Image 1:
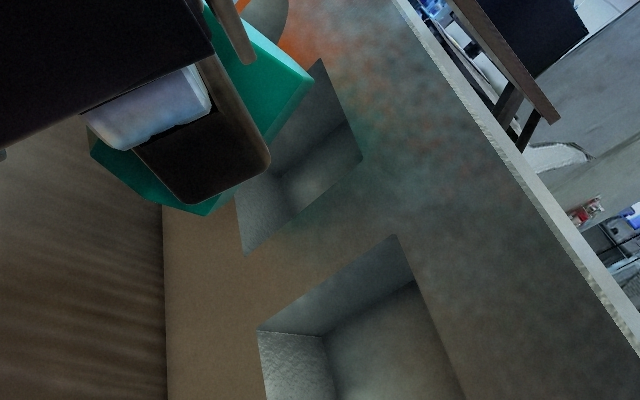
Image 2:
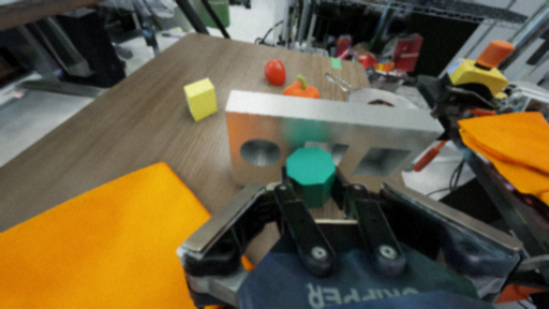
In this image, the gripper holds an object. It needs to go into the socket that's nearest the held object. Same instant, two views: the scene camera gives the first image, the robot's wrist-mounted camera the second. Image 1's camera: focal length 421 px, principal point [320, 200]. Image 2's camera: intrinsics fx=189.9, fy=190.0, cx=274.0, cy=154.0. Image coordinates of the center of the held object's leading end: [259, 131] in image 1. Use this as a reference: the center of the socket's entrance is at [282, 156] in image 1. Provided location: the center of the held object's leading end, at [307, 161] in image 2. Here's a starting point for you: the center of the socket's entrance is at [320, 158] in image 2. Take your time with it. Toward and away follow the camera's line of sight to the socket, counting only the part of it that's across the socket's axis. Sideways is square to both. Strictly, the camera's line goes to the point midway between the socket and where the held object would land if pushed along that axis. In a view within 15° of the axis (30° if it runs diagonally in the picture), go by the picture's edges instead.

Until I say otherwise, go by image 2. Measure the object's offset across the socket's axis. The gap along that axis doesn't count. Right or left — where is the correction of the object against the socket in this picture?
Right
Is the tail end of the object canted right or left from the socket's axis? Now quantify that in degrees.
right, 1.5°
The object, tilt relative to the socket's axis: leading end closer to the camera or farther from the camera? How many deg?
farther, 0.2°
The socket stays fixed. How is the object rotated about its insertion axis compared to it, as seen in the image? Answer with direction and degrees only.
counterclockwise 15.6 degrees
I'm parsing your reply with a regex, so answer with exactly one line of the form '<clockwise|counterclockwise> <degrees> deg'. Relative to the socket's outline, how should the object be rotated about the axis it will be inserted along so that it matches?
clockwise 15.6 deg
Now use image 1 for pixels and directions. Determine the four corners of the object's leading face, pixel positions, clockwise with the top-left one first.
[290, 56], [318, 83], [229, 206], [211, 170]
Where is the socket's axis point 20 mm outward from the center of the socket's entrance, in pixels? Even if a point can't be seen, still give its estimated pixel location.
[216, 124]
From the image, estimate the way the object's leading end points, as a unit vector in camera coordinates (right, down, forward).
[0.67, 0.28, 0.69]
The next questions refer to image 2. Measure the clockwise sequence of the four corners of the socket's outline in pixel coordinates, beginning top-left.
[306, 141], [349, 144], [333, 173], [296, 170]
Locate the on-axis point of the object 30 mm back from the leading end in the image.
[312, 190]
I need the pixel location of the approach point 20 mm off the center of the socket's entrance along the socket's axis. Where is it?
[324, 176]
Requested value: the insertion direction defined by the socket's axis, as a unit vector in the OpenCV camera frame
[0.02, -0.76, 0.65]
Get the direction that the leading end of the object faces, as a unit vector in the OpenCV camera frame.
[0.00, -0.75, 0.66]
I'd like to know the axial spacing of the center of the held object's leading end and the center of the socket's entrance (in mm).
2.3 mm
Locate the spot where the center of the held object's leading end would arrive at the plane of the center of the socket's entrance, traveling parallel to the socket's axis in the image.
[307, 159]
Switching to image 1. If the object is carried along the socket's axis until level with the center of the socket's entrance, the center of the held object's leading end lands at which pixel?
[266, 134]
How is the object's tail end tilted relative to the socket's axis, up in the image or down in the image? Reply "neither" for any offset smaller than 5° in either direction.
neither
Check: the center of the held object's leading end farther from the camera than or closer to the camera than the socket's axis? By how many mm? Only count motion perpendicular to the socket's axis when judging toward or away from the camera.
farther, 11.6 mm
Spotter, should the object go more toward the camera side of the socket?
Yes
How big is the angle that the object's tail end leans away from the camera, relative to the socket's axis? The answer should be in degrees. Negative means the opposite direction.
-1.5
